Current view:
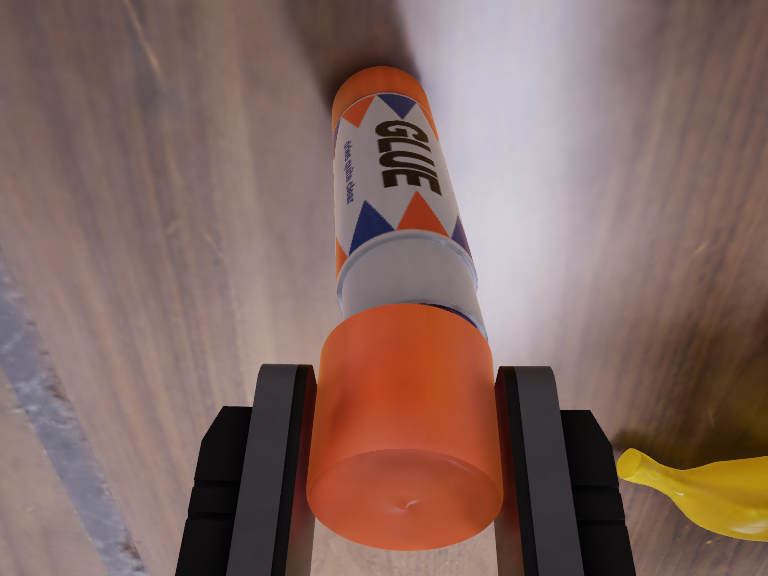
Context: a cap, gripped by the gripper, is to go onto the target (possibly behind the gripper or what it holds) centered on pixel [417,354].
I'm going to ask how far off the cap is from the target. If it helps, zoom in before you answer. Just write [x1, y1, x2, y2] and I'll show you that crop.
[110, 116, 570, 576]
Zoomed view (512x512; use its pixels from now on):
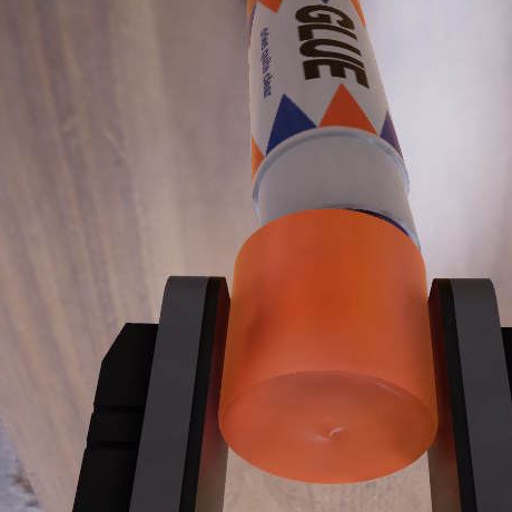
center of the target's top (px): [341, 266]
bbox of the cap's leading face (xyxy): [234, 208, 425, 335]
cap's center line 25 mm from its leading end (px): [327, 436]
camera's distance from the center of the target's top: 12.0 cm
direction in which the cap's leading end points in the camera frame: [0.03, -0.68, 0.74]
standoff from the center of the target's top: 7.2 mm
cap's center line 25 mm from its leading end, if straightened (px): [349, 429]
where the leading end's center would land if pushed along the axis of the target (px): [325, 242]

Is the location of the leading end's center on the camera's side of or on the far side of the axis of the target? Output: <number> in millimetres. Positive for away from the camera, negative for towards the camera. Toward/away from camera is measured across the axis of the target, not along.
-5.4

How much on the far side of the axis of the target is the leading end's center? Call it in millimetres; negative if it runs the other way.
-5.4

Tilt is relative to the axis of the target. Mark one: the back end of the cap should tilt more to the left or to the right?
right

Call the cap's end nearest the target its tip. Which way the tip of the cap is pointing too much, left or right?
It points too much to the right.

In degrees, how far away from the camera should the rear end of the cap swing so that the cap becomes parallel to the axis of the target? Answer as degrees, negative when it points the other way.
-3

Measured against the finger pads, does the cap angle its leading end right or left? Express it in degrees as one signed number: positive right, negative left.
0
